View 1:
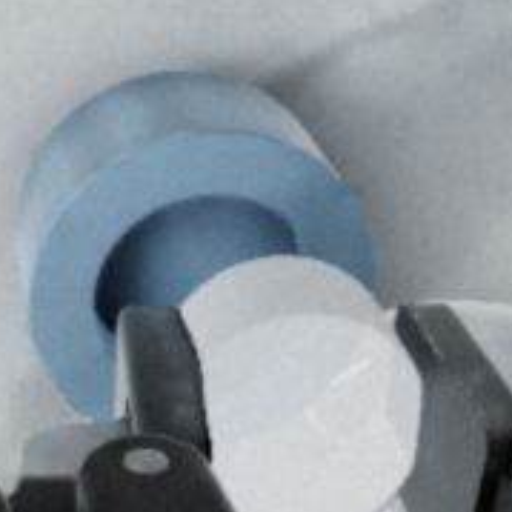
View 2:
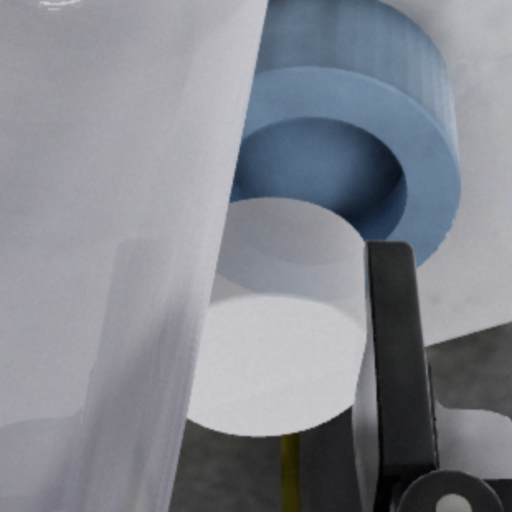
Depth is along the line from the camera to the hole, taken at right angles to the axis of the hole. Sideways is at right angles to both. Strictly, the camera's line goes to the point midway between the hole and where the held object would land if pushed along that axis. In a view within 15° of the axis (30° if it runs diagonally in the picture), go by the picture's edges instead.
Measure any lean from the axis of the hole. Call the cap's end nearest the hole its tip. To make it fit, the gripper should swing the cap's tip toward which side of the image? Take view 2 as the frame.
Right

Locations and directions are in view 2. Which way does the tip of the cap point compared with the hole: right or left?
Left

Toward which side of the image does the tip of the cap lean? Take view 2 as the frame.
Left

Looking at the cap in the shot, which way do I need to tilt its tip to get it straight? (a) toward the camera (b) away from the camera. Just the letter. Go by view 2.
b

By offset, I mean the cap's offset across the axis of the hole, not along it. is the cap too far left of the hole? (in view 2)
yes

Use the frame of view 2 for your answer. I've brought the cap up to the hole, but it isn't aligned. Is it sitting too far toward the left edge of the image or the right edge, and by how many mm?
The left edge, 5.3 mm

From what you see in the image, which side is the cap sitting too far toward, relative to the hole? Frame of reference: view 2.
The left
